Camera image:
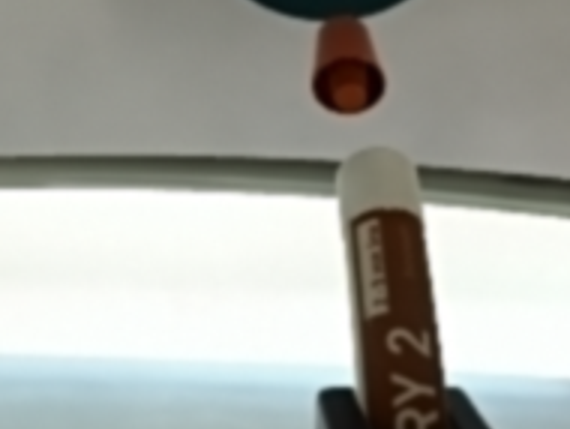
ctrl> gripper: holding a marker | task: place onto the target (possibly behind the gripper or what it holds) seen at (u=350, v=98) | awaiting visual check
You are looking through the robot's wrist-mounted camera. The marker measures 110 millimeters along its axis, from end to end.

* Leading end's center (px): (375, 172)
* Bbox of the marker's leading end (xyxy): [335, 145, 415, 198]
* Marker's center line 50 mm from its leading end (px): (400, 375)
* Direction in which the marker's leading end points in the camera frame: [0.00, -0.91, 0.42]
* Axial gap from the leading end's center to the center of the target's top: 33.3 mm
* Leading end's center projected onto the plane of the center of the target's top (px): (364, 85)

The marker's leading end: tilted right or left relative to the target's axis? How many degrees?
Left, 1°

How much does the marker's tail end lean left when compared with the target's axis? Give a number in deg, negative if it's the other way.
-1

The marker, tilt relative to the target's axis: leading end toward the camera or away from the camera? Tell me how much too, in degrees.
Toward, 8°

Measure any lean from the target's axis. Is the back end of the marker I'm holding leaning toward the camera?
No.

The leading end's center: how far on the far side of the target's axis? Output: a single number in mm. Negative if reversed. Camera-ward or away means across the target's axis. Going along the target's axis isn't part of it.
-3.7
